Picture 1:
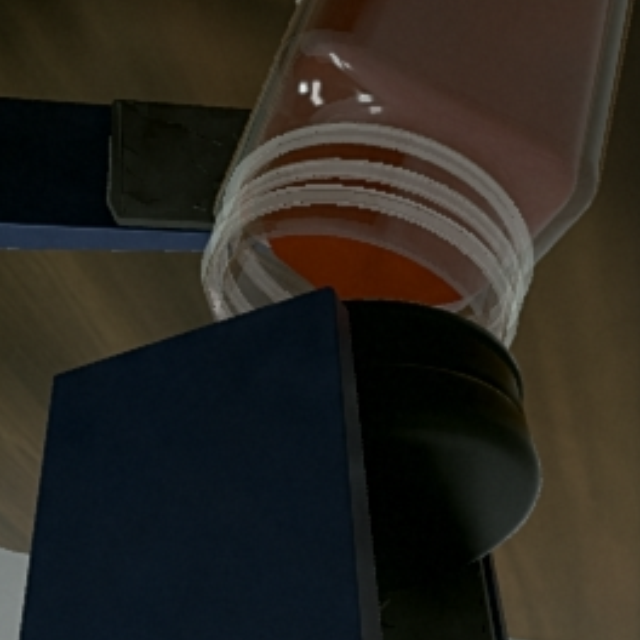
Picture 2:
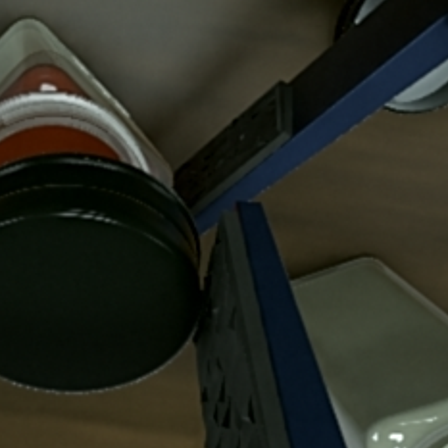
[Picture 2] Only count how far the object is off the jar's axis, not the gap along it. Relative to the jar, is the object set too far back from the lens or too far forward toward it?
Too far back from the lens, 2.9 mm.

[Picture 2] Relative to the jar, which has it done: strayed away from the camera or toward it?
away

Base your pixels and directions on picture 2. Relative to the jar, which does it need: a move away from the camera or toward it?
toward

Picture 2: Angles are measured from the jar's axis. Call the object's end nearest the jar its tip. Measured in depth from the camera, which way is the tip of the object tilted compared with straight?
Toward the camera

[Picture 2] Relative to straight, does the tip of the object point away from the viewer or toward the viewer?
toward

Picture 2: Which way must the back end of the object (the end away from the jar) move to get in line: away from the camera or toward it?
Toward it

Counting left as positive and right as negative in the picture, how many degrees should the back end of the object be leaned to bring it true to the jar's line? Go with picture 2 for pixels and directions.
-11°

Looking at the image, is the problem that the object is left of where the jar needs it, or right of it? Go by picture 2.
It's right of it.
